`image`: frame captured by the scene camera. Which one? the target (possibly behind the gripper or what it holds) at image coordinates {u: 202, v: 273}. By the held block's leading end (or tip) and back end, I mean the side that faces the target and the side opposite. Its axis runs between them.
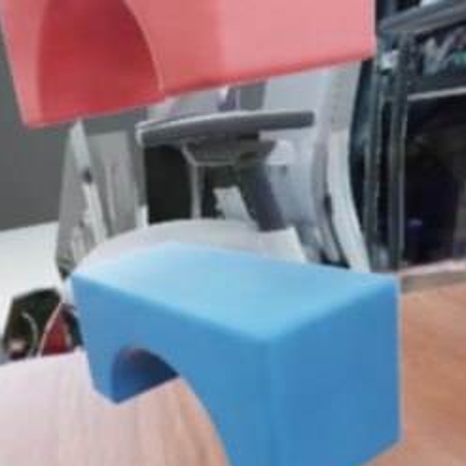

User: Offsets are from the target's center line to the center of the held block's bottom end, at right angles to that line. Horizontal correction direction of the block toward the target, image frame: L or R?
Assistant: R

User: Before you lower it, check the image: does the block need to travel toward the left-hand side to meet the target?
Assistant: No
